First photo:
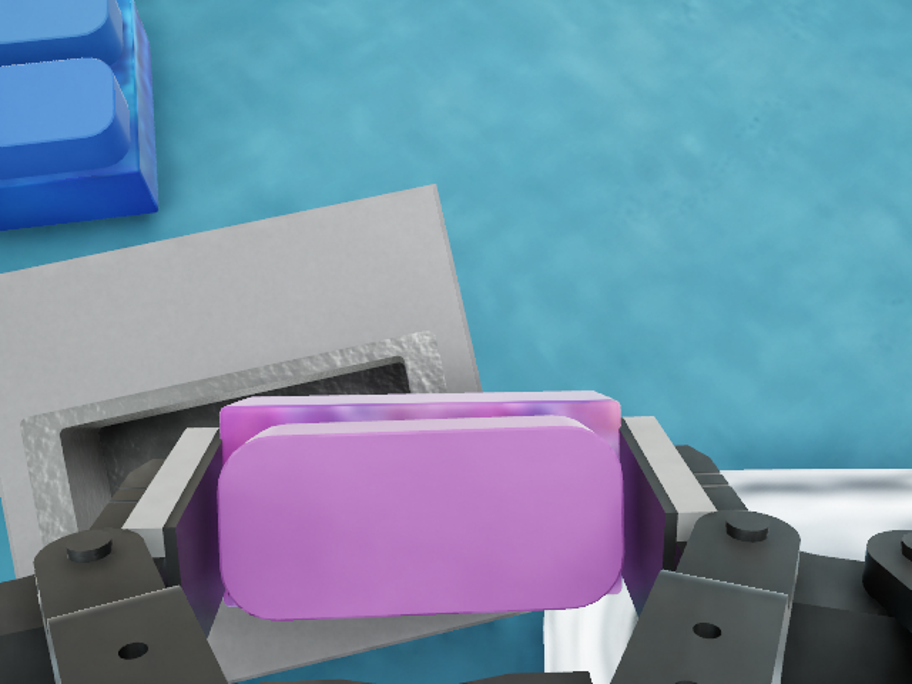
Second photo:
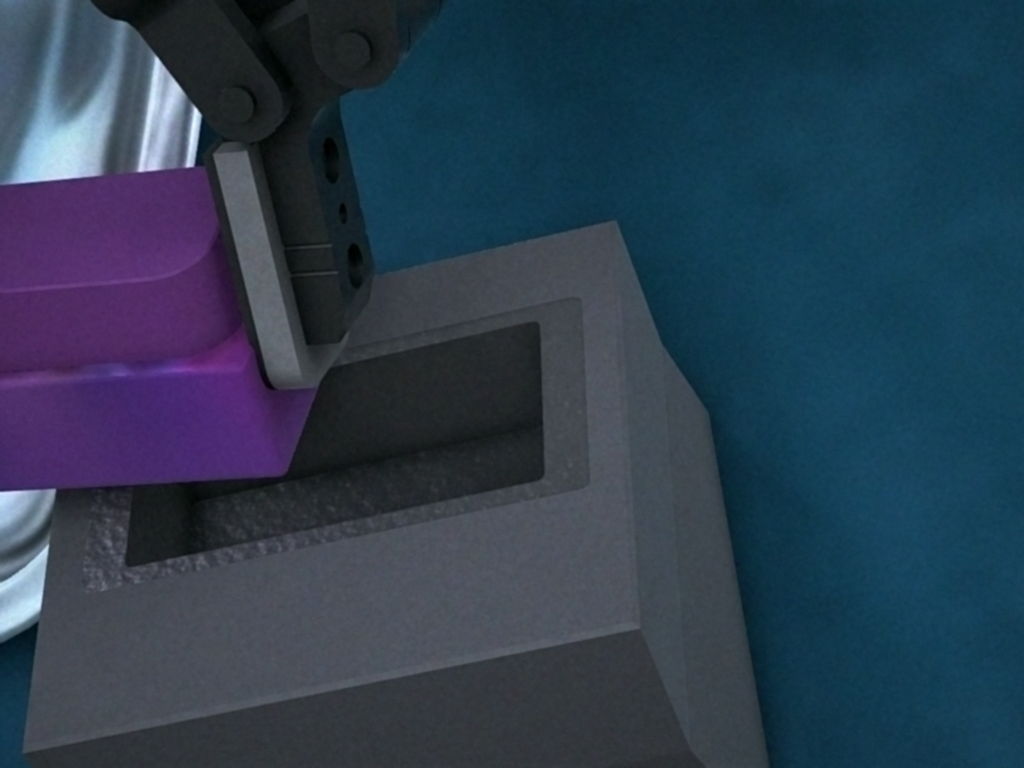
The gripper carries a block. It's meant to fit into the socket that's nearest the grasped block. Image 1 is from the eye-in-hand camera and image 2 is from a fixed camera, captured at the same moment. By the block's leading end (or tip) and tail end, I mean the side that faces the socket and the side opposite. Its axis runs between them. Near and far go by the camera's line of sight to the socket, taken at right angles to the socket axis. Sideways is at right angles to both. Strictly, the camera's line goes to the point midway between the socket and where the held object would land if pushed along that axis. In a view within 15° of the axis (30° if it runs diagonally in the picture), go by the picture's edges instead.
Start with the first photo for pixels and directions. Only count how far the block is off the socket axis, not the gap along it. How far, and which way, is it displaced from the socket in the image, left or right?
31.5 mm right
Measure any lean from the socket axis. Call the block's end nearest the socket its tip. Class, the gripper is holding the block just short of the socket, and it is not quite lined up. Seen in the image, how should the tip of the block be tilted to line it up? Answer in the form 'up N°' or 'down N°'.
down 5.5°
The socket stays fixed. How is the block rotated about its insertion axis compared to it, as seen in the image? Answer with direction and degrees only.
clockwise 11.5 degrees
